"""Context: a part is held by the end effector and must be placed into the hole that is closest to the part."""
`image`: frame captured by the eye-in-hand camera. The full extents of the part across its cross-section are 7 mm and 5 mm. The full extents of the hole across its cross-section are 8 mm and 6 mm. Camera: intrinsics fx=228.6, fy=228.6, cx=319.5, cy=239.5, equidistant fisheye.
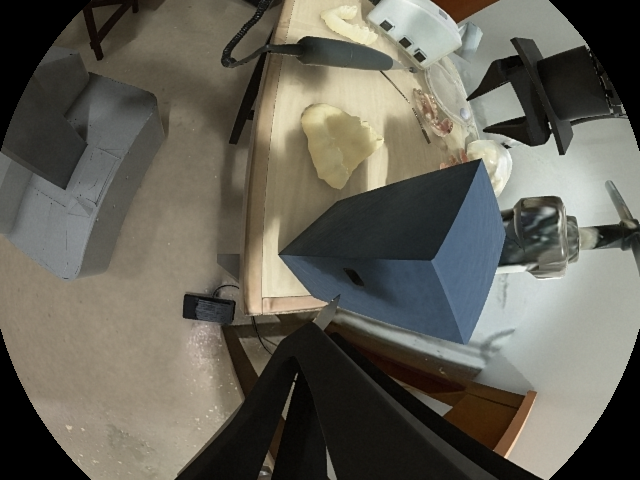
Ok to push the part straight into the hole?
No. Tilt the part's rear end 6 degrees left, pivoting on its leading end. Twist it 2 degrees counterclockwise, as seen from its rear end. Shift the part 5.8 mm closer to the camera. Then guide it straight in.
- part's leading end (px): [340, 294]
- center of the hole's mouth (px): [354, 277]
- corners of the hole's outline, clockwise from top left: [343, 269], [354, 270], [365, 286], [355, 284]
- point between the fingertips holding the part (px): [310, 338]
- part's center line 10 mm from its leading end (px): [324, 315]
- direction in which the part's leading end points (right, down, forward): [0.57, -0.68, 0.45]
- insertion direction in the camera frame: [0.66, -0.63, 0.40]
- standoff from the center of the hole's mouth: 6.4 mm
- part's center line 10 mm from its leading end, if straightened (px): [322, 314]
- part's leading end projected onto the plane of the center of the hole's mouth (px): [350, 282]
